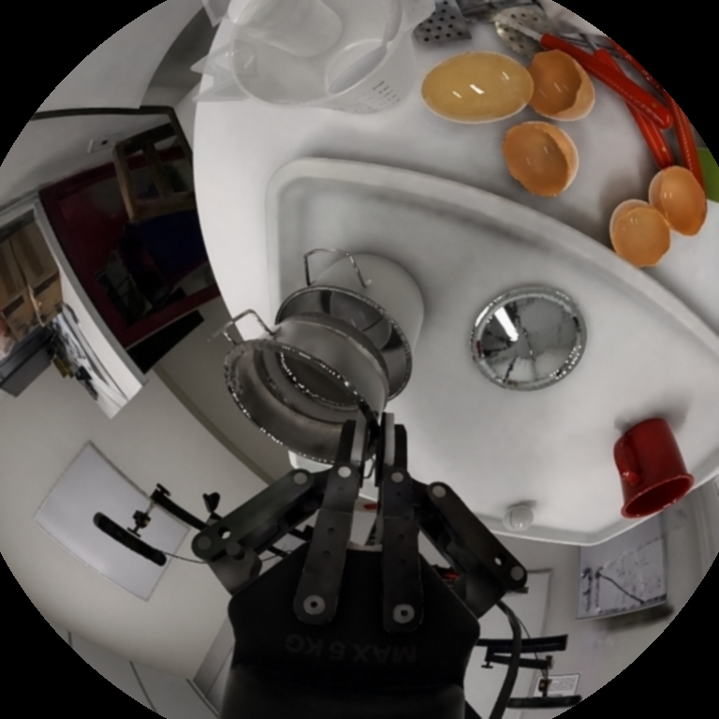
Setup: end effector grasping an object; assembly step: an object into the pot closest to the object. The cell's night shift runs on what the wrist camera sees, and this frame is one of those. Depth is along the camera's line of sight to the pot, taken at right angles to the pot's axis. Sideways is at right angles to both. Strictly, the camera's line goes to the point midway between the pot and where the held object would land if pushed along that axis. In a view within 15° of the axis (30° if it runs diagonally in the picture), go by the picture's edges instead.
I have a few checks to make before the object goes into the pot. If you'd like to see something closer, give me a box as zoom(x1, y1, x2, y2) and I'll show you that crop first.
zoom(200, 250, 420, 470)
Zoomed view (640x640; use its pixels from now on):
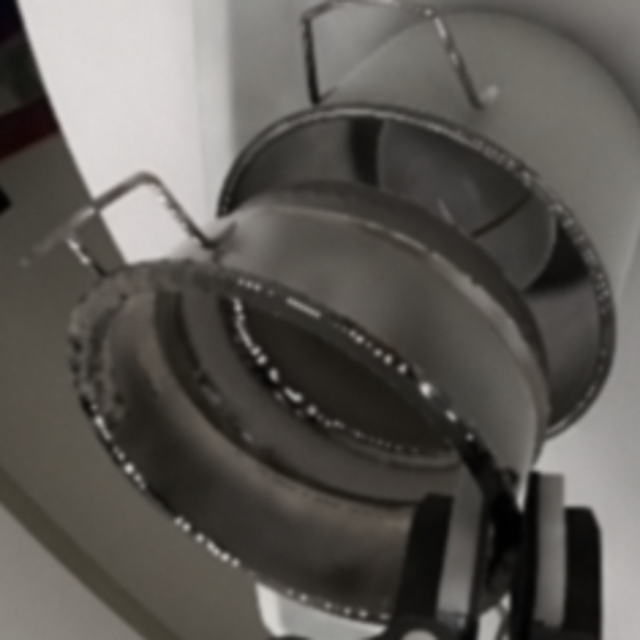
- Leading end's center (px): [375, 334]
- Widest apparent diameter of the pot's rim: 405 px
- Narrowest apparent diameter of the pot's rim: 288 px
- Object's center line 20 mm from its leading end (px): [335, 393]
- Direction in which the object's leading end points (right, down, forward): [0.34, -0.61, 0.72]
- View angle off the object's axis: 48°
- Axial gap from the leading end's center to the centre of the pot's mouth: 3 mm
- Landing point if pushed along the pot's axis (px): [381, 324]
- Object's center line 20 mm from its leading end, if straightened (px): [337, 394]

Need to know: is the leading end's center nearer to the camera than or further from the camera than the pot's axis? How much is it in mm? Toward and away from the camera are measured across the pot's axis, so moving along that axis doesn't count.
8 mm further

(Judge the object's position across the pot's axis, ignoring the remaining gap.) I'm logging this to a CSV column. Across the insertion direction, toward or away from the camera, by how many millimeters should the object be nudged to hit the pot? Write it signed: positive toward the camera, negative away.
8

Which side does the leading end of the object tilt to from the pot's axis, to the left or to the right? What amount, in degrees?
1° right

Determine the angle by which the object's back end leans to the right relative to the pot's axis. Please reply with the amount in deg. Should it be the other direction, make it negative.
-1
